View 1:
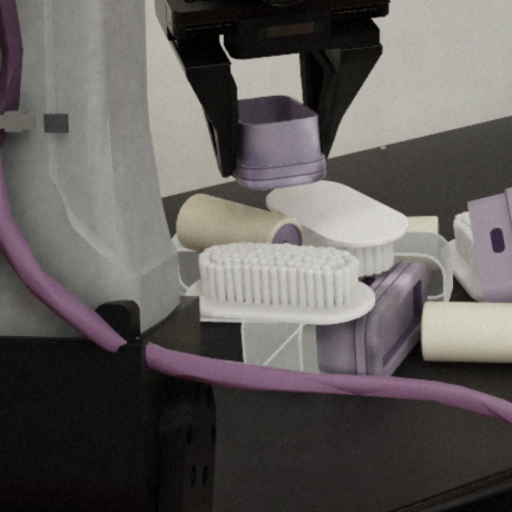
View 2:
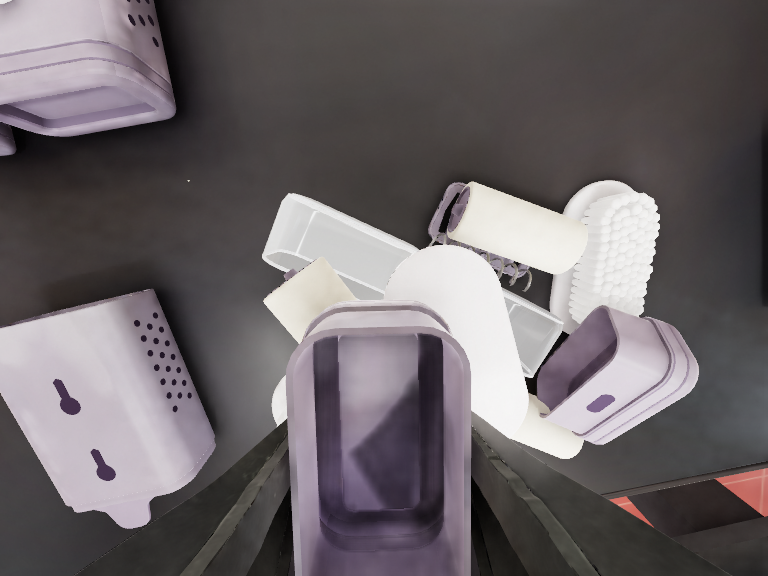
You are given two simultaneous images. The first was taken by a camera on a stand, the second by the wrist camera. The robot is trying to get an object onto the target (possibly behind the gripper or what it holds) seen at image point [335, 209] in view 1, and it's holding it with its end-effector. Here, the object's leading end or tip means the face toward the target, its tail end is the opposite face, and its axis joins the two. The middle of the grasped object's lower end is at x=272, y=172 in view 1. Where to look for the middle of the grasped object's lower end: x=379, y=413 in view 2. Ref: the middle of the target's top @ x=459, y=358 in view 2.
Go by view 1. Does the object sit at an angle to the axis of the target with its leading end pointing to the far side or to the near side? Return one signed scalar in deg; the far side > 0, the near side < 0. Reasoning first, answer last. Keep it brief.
Leading end at x=272, y=172
30 mm back along its center line: x=266, y=113
If it were straight, that would be at x=268, y=115
The difference has a component of 2.8 px to the far side
At about 0.67 px/mm, that's 2.8 / 0.67 = 4.2 mm
Its tail end leans asin(4.2 / 30) = 8° that way, so its leading end points to the near side
Final answer: -8

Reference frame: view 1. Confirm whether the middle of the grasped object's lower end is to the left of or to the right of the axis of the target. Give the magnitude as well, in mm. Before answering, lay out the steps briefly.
Leading end at x=272, y=172, target at x=335, y=209
Gap along the axis ≈ 27.0 mm
Pushed straight on, it lands at x=275, y=222
Its miss has a component of 60.6 px left
Scale that way ≈ 1.97 px/mm
Offset = 60.6 / 1.97 = 30.8 mm
Final answer: 30.8 mm left

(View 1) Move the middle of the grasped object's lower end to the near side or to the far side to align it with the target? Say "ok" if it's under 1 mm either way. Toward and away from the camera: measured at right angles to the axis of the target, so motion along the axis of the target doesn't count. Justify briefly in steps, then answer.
View 1: leading end at x=272, y=172, target at x=335, y=209
View 2: leading end at x=379, y=413, target at x=459, y=358
Let g be the gap along the axis, d the offset away from view 1's camera, and s the offset to the right in view 1
s ≈ -30.7 mm
In view 1 it looks 20.0 mm out along the axis: 0.92 g + 0.38 d + 0.01 s = 20.0
In view 2 it looks 3.0 mm out along the axis: 0.5 g - 0.62 d + 0.6 s = 3.0
Solving: g = 27.3 mm, d = -12.6 mm
Final answer: far side

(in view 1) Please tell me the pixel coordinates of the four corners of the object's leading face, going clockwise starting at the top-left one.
x=216, y=163, x=294, y=153, x=331, y=181, x=248, y=193

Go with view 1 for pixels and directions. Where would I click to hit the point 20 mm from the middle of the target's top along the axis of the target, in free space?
x=333, y=172

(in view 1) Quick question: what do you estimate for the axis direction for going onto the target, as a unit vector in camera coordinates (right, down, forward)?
[0.03, 0.93, 0.38]

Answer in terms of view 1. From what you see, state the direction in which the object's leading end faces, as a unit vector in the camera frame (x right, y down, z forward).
[0.07, 0.97, 0.24]

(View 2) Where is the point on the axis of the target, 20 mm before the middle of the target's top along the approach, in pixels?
x=475, y=385

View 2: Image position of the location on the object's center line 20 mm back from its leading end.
x=380, y=453

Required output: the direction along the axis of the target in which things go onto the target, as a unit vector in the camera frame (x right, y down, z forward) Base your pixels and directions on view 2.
[-0.02, -0.22, 0.97]

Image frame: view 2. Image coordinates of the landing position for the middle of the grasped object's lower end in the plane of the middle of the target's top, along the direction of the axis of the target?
x=379, y=371

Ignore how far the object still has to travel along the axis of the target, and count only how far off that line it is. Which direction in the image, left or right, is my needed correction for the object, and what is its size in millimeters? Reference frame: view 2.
Right, 33.0 mm

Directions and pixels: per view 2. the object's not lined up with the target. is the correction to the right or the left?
to the right
